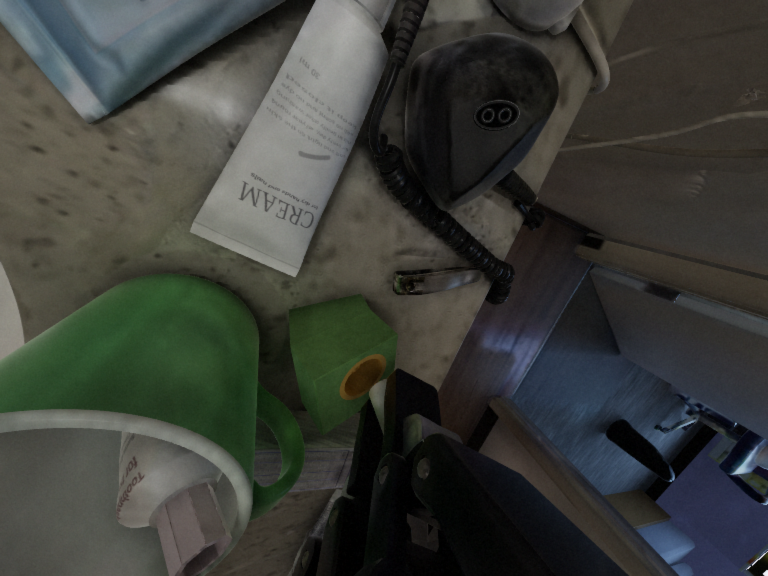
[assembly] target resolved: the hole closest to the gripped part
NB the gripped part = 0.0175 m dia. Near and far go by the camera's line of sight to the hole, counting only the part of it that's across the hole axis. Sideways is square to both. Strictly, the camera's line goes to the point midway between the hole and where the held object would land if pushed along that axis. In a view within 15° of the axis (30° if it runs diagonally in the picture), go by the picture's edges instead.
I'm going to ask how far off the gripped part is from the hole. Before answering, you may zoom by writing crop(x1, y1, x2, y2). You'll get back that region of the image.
crop(320, 330, 430, 440)
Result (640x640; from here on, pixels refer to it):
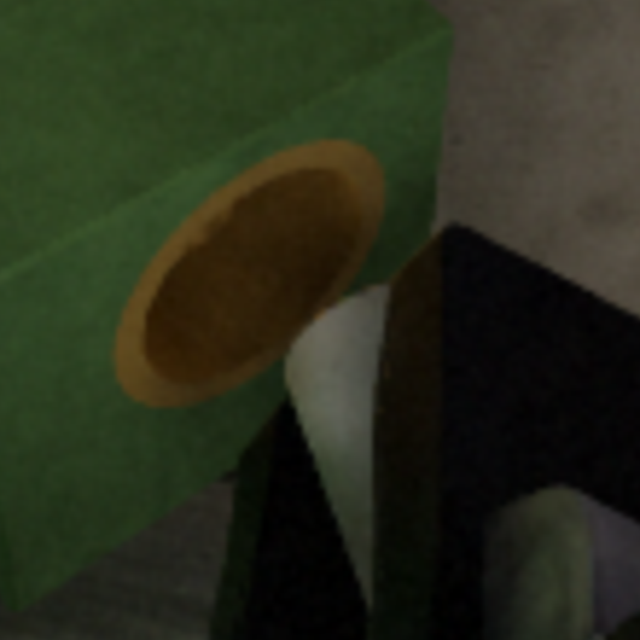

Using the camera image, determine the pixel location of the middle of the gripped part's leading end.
[390, 335]

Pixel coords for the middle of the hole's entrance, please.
[256, 275]

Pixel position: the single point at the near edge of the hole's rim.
[207, 223]

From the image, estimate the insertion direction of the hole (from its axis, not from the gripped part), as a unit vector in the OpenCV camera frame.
[-0.62, -0.48, 0.62]

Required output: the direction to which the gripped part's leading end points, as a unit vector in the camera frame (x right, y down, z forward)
[-0.29, -0.64, 0.71]

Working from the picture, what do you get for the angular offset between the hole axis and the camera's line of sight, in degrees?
61°

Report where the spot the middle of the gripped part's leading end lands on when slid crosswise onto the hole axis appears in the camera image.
[331, 364]

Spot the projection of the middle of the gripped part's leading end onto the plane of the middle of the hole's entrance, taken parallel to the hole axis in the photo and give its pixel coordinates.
[315, 251]

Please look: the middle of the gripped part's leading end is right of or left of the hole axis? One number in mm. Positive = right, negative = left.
5

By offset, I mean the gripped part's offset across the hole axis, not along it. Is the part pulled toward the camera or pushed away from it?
pushed

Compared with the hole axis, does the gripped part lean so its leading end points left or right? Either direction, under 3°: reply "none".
right

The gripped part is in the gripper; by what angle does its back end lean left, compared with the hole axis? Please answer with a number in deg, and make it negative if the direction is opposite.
22
